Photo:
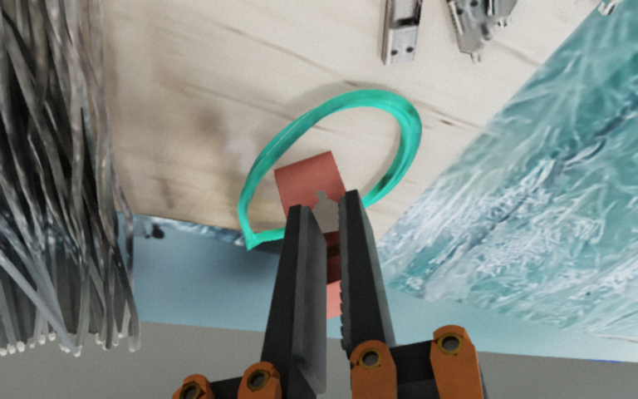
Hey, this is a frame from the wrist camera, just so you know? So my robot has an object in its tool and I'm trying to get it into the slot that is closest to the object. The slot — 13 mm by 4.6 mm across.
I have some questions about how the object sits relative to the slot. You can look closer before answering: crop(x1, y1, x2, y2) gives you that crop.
crop(290, 180, 420, 310)
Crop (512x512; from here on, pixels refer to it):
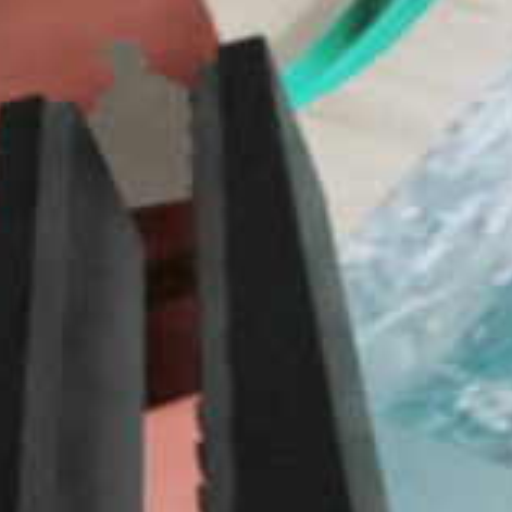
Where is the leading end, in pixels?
(180, 211)
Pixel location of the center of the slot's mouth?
(178, 274)
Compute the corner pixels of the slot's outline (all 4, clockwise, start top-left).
(111, 277), (233, 234), (246, 272), (122, 314)
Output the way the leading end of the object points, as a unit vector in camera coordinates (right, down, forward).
[0.33, 0.77, 0.55]
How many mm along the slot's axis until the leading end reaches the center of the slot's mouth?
13.2 mm
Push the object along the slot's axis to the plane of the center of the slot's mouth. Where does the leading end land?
(206, 282)
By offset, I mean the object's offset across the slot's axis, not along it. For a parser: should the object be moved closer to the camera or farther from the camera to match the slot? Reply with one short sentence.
It should be moved farther from the camera.
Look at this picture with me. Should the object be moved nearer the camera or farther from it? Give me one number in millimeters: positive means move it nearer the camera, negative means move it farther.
-2.0 mm
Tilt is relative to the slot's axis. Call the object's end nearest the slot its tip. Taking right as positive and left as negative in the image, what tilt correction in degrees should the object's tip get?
-2°
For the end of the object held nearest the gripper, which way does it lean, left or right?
left
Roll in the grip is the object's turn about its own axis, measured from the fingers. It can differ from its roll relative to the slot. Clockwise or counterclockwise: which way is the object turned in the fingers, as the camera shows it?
clockwise
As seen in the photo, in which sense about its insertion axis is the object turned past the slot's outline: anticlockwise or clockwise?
clockwise
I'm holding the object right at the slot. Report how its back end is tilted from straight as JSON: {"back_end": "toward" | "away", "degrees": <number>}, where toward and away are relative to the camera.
{"back_end": "away", "degrees": 18}
